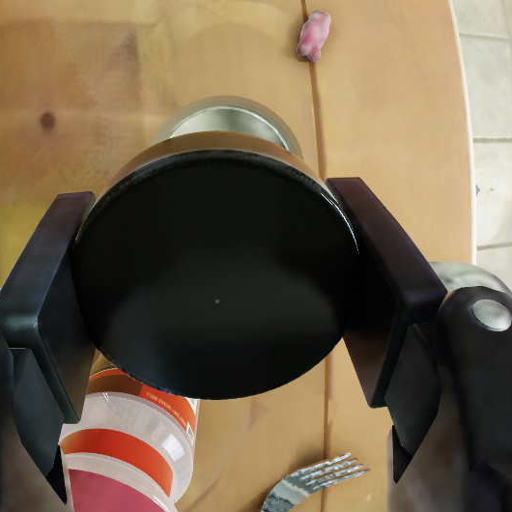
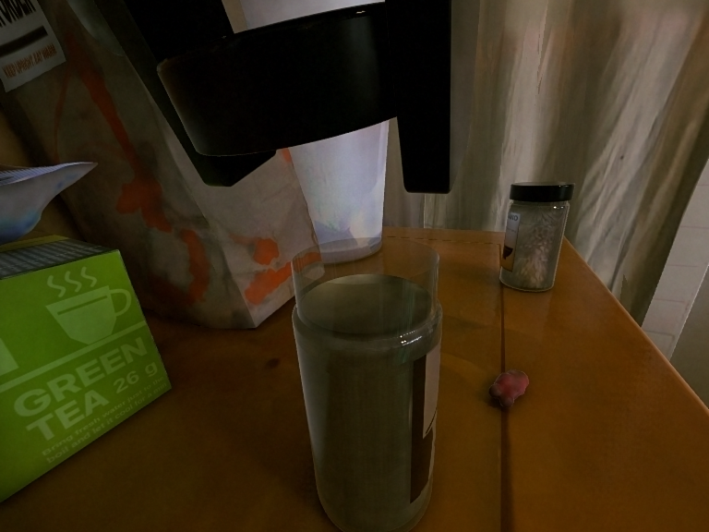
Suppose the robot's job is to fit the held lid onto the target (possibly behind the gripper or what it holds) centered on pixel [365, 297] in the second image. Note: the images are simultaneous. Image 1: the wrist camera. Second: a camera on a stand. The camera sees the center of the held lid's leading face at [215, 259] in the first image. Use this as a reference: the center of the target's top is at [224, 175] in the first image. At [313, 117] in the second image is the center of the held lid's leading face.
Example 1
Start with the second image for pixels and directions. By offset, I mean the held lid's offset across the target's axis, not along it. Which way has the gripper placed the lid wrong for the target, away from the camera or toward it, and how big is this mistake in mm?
Toward the camera, 11.5 mm.
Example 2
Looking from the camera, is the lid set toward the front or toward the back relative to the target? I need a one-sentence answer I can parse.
It is set toward the front.
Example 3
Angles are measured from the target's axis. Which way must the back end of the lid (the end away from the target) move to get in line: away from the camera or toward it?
Away from the camera
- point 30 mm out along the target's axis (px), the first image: [225, 174]
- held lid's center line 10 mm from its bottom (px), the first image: [216, 291]
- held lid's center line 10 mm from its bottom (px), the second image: [297, 55]
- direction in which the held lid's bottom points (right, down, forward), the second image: [0.19, 0.78, 0.59]
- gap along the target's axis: 0.0458 m
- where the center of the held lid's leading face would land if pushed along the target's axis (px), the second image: [331, 320]
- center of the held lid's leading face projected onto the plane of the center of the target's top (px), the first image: [218, 229]
